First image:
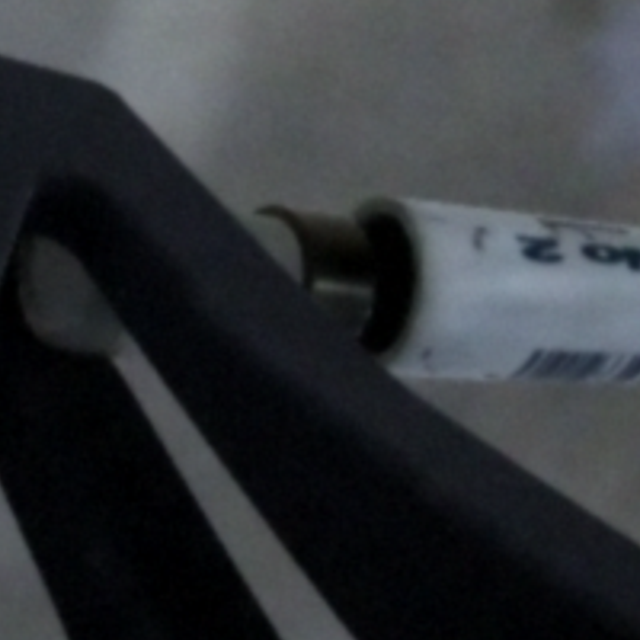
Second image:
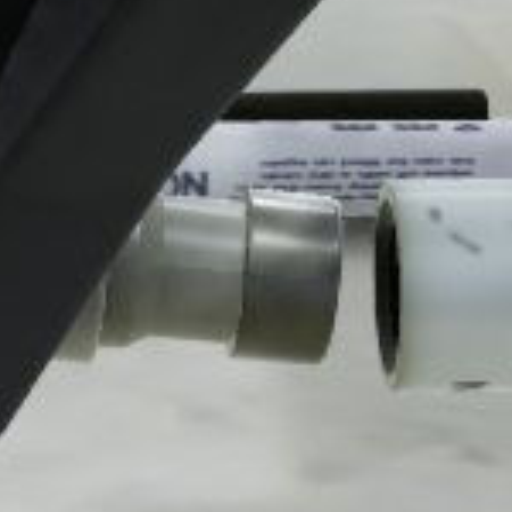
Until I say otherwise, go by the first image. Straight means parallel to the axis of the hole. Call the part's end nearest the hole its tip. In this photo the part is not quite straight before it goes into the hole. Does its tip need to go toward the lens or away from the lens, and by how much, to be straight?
Toward the lens, 6.7°
